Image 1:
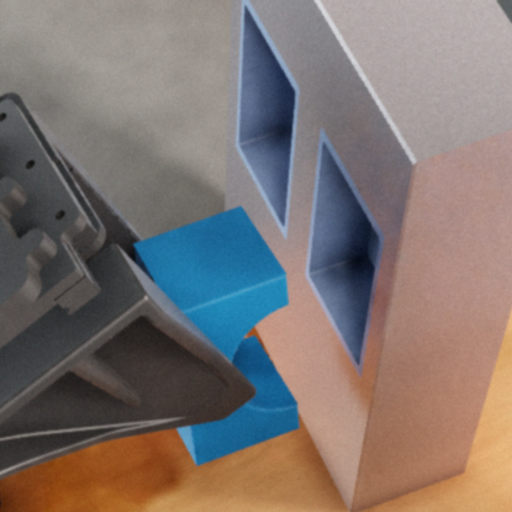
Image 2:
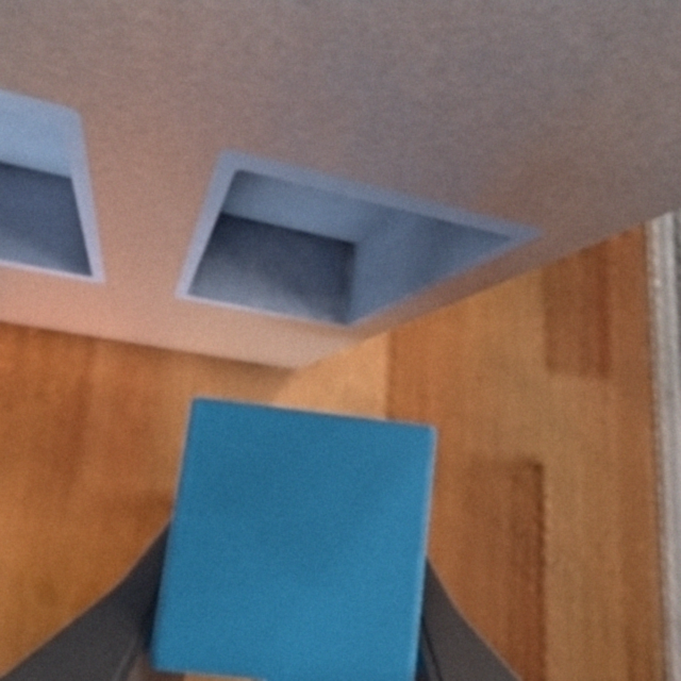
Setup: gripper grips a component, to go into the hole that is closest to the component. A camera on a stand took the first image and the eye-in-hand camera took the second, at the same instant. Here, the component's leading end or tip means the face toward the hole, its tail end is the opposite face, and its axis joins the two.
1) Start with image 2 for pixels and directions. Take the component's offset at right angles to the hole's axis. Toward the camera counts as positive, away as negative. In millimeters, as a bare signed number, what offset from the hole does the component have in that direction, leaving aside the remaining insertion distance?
-10.3
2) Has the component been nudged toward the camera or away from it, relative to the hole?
Away from it
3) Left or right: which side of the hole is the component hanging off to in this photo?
right
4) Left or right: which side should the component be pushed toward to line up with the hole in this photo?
left
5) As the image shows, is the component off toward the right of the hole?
Yes
